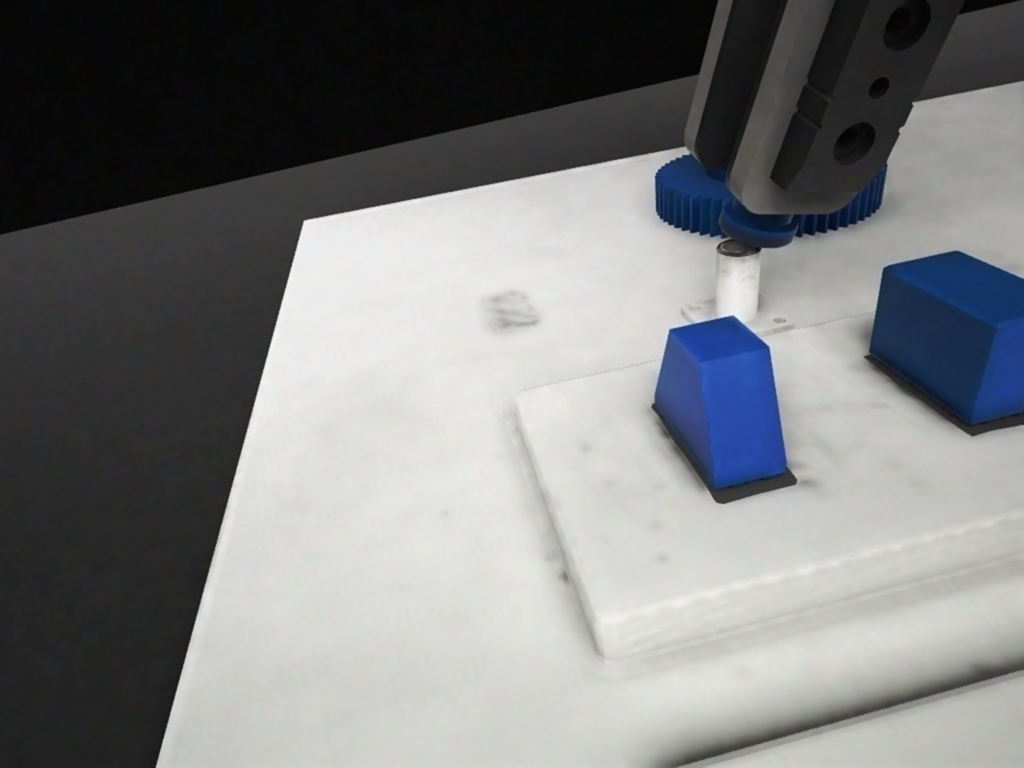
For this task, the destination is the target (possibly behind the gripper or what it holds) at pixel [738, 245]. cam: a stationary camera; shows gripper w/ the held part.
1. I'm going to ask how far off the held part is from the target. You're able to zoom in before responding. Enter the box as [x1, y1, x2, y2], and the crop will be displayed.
[710, 170, 830, 290]
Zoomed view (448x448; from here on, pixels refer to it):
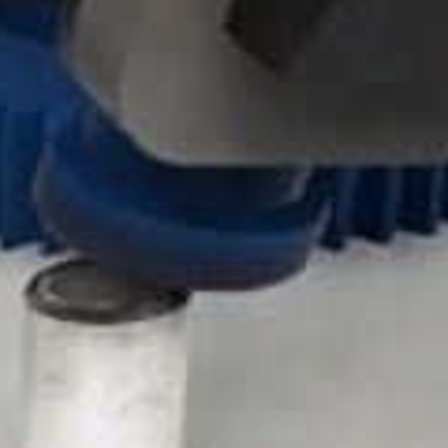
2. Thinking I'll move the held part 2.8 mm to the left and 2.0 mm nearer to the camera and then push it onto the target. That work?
Not yet. Swing the held part's back end 15° to the left and 3° further from the camera, pivoting on its leading end. Then make that move, and push it straight on.
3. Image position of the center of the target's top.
(108, 283)
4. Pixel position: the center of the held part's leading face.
(167, 229)
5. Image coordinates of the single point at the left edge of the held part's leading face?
(28, 199)
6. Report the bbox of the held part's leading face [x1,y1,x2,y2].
[28, 167, 307, 296]
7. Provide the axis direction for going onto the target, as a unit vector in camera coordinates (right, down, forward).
[0.14, 0.84, 0.53]
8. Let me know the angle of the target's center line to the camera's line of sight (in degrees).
68°
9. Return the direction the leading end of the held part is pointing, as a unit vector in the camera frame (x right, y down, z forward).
[-0.09, 0.77, 0.64]
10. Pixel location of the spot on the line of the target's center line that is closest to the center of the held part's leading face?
(109, 244)
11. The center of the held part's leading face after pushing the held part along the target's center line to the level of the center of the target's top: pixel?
(165, 267)
